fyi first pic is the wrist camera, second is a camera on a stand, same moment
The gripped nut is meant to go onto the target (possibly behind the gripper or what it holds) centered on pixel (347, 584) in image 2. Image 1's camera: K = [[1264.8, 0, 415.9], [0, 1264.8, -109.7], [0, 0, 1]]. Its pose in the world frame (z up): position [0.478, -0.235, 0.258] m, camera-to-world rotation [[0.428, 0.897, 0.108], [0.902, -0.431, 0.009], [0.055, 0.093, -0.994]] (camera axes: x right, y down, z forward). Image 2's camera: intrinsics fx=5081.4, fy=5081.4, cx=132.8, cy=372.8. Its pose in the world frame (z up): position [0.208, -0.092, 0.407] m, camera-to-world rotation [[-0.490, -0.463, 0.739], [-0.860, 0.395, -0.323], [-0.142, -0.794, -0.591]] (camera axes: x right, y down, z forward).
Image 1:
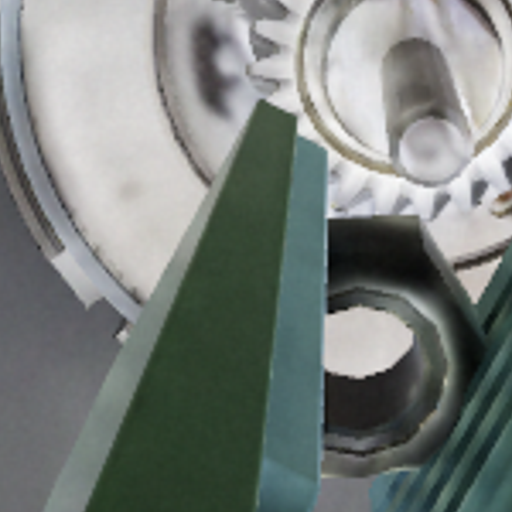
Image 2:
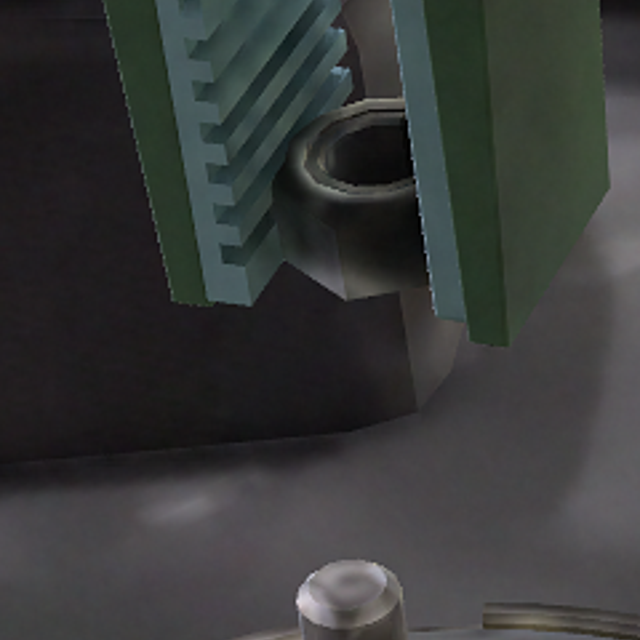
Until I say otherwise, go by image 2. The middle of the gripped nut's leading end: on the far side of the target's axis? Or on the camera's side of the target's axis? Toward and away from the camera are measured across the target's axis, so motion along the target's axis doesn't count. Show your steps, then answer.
Image 2: leading end at [390, 233], target at [347, 584]
Image 1: leading end at [357, 320], target at [431, 149]
Let g be the gap along the axis, d the offset away from image 2's camera, and s the offset to the right in image 2
s ≈ 8.0 mm
In image 2 it looks 28.5 mm out along the axis: 0.78 g + 0.63 d - 0.01 s = 28.5
In image 1 it looks 11.5 mm out along the axis: 0.3 g + 0.93 d - 0.23 s = 11.5
Solving: g = 33.9 mm, d = 3.4 mm
Final answer: Far side
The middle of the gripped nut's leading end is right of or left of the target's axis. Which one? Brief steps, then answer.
Leading end at [390, 233], target at [347, 584]
Gap along the axis ≈ 33.9 mm
Pushed straight on, it lands at [434, 547]
Its miss has a component of 91.5 px right
Scale that way ≈ 11.47 px/mm
Offset = 91.5 / 11.47 = 8.0 mm
Final answer: Right
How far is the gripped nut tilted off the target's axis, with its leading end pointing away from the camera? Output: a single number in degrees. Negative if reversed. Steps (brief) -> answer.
If it were straight, the gripped nut would be seen about 55° from end-on
It's seen about 56° from end-on
Its rear end leans 56 - 55 = 1° away from the camera, so its leading end points towards the camera
Final answer: -1
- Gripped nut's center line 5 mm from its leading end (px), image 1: [359, 350]
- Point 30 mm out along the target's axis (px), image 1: [456, 258]
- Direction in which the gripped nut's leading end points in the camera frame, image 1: [-0.07, -0.11, 0.99]
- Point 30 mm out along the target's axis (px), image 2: [305, 308]
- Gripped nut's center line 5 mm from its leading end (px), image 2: [383, 184]
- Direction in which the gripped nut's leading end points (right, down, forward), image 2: [0.15, 0.80, 0.58]
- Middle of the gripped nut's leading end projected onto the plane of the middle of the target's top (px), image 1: [355, 180]
